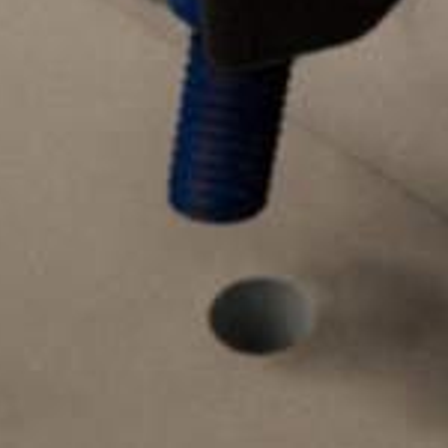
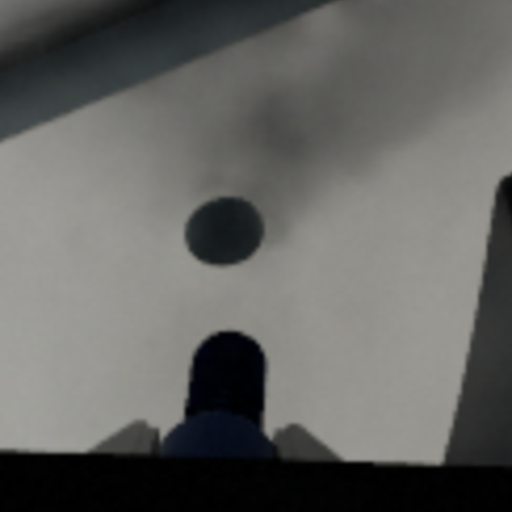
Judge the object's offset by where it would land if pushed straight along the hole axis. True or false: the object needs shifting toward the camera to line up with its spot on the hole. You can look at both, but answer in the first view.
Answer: False
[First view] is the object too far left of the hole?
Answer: yes
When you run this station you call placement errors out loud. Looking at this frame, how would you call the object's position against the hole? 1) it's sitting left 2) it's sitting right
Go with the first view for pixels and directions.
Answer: 1
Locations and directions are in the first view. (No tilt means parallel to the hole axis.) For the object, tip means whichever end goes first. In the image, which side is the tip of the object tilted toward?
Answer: Left
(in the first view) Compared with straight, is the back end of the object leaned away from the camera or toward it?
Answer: Away from the camera
